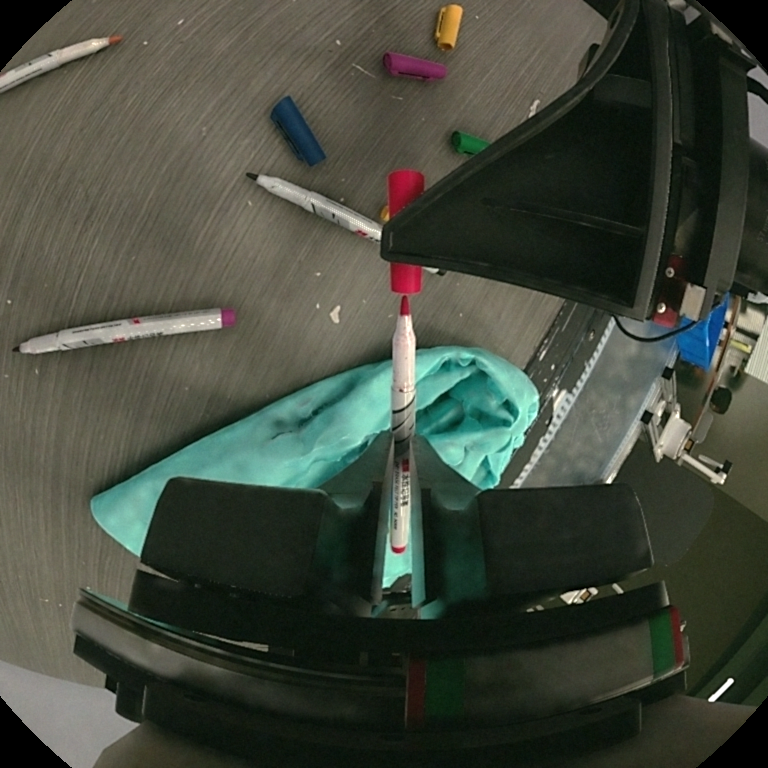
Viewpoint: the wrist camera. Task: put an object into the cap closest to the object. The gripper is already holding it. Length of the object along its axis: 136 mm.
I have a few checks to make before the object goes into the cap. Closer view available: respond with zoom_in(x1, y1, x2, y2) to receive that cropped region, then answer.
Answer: zoom_in(340, 250, 460, 370)
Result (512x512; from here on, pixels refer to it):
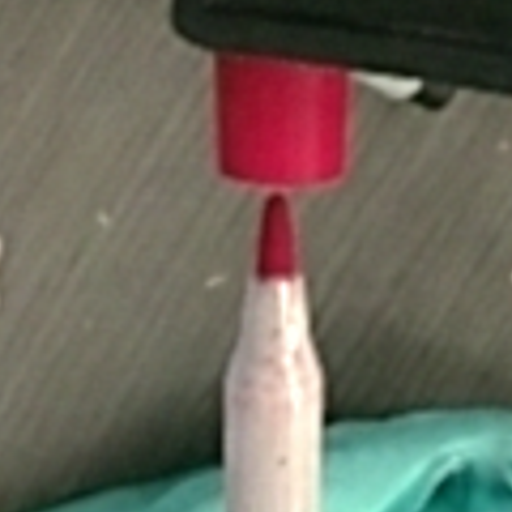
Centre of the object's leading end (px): [277, 192]
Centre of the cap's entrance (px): [280, 172]
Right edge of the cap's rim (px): [336, 173]
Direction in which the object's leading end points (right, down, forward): [0.00, -0.91, -0.42]
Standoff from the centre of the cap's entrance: 0.2 cm
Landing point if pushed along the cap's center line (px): [277, 172]
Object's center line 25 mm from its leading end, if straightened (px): [273, 464]
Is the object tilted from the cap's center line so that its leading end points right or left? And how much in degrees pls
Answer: 0 degrees
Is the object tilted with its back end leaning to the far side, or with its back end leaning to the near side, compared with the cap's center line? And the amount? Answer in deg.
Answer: Near side, 4 degrees
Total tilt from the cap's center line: 4 degrees
